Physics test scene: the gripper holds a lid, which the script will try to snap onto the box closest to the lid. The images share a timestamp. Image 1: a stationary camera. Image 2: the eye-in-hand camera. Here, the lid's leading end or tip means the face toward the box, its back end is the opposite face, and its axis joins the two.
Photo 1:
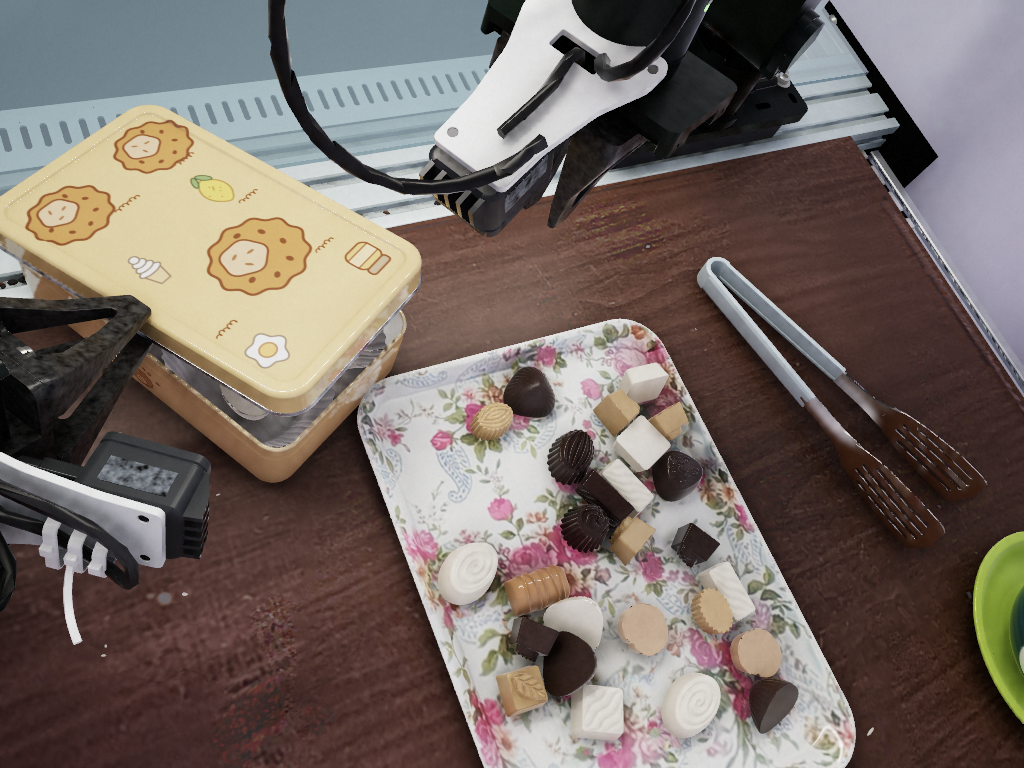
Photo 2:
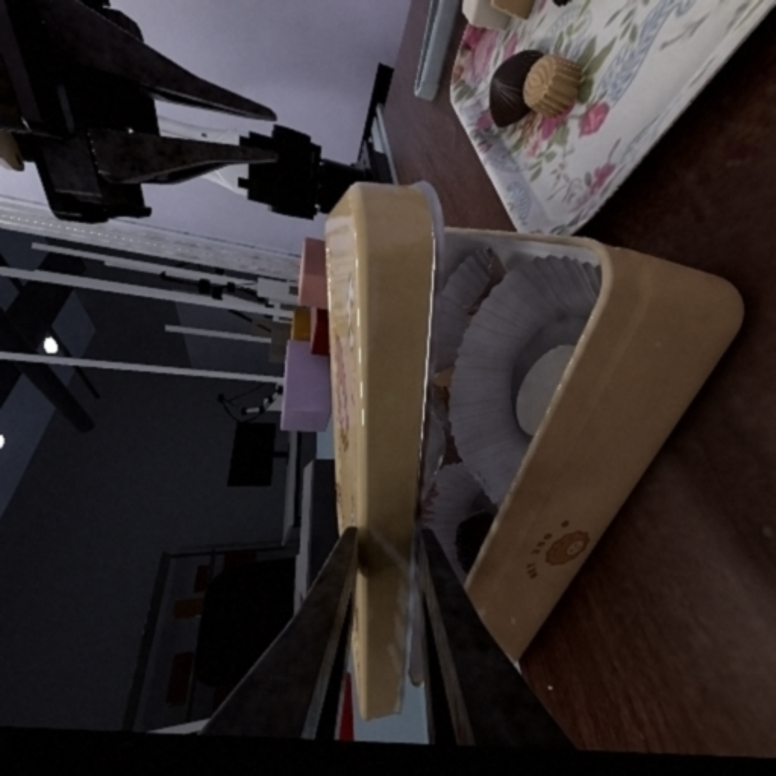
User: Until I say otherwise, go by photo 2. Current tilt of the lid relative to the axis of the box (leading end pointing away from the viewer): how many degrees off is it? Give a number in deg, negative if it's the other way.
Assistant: -8

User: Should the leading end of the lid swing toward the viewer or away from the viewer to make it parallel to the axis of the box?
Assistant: Away

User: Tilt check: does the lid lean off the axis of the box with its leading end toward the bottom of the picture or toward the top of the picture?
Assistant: Up

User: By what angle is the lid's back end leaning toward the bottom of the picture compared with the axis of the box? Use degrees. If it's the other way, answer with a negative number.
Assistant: 7

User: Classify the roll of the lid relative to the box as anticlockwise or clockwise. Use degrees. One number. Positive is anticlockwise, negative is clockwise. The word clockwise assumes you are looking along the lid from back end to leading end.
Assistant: 3

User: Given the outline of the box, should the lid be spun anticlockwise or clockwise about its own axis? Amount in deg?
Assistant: 3° clockwise

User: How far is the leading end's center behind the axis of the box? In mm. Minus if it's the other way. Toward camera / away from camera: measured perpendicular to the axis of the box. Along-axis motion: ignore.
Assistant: 1

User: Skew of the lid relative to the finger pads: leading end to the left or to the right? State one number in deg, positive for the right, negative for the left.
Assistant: 76
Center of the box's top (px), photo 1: (217, 280)
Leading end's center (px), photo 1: (215, 256)
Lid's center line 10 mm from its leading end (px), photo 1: (212, 243)
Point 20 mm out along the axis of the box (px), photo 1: (217, 260)
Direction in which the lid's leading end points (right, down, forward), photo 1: [-0.16, 0.55, 0.82]
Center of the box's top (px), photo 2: (423, 446)
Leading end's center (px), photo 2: (378, 448)
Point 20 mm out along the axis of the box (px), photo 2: (382, 445)
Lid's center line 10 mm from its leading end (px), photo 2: (356, 450)
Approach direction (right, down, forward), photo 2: [0.95, 0.08, 0.32]
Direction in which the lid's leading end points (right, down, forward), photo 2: [0.98, -0.06, 0.21]
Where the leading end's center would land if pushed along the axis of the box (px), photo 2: (422, 449)
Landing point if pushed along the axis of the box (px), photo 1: (215, 278)
